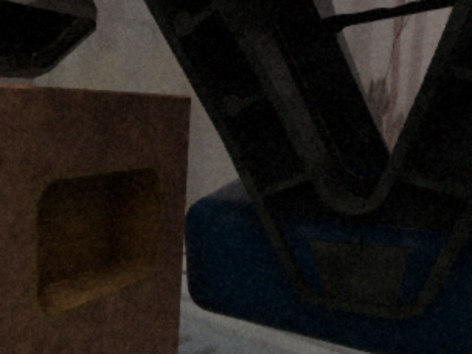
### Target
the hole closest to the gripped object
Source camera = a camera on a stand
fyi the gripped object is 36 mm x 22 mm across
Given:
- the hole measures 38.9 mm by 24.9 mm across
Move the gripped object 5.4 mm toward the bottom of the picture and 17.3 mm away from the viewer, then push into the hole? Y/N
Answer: No. That move goes the wrong way. Twist the gripped object 9° clockwise, as seen from its rear end. Move the gripped object 5.4 mm toward the bottom of the picture and 17.3 mm toward the viewer. Then push it straight in.

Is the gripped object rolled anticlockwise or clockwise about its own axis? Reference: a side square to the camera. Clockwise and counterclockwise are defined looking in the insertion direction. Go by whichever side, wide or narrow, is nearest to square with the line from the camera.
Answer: Anticlockwise
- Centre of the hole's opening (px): (106, 234)
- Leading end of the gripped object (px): (220, 229)
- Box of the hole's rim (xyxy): [36, 165, 161, 322]
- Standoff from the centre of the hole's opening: 15.6 mm
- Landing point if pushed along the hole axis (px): (156, 218)
